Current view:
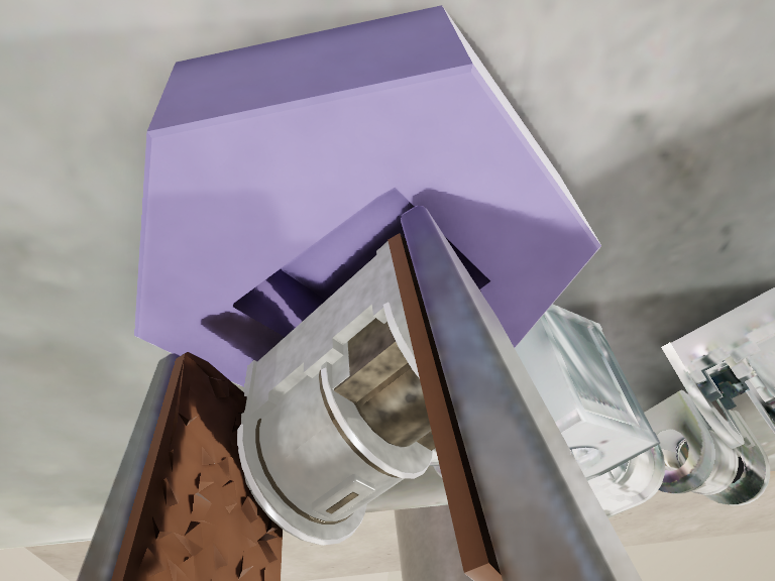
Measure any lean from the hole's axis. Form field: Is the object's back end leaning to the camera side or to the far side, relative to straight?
The back end leans 11° to the camera side.
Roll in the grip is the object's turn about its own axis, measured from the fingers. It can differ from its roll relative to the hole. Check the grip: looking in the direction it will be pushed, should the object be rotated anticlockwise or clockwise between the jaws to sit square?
It should be rotated clockwise between the jaws.
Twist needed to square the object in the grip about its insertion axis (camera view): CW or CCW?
CW
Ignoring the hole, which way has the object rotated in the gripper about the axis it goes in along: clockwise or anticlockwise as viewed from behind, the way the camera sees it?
anticlockwise
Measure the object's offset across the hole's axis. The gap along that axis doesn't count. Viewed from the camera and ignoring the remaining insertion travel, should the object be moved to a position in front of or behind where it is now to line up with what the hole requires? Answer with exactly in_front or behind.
in_front
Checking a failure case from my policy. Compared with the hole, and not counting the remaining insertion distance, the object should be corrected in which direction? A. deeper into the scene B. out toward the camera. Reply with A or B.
B
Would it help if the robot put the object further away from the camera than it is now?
No
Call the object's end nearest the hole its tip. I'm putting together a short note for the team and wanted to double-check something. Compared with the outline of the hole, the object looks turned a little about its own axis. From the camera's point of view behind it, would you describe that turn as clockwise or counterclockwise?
Counterclockwise
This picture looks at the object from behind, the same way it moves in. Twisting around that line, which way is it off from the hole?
Counterclockwise.
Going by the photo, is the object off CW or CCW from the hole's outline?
It's off 4° CCW.
